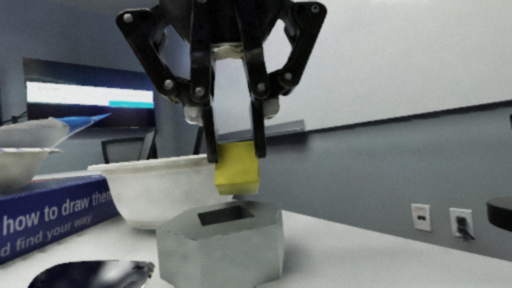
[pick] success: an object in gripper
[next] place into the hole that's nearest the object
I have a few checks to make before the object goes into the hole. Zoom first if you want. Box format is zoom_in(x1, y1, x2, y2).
zoom_in(160, 138, 310, 288)
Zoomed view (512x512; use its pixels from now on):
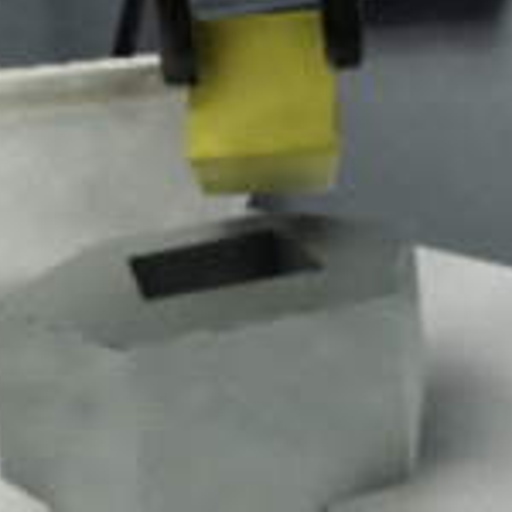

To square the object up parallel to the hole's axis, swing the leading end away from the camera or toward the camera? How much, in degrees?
away, 24°

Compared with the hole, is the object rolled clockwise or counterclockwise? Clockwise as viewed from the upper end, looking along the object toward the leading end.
clockwise

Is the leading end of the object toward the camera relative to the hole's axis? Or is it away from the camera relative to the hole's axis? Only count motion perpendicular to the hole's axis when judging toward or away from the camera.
away

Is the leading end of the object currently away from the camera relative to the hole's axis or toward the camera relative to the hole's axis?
away

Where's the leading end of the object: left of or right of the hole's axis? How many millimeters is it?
right, 10.1 mm

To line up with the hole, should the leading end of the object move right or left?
left

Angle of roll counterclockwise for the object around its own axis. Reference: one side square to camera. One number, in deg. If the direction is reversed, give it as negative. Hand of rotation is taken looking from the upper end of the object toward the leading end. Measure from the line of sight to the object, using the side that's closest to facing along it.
-1

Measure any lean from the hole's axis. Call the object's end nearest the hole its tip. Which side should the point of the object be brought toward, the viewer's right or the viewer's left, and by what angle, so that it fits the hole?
The viewer's right, 4°

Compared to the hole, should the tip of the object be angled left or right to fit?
Right.
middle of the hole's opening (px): [218, 261]
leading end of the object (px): [266, 177]
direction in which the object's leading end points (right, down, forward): [0.06, 0.90, -0.43]
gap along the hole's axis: 10.5 mm
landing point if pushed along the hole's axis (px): [271, 230]
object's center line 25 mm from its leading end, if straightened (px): [254, 50]
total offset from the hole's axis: 20.2 mm
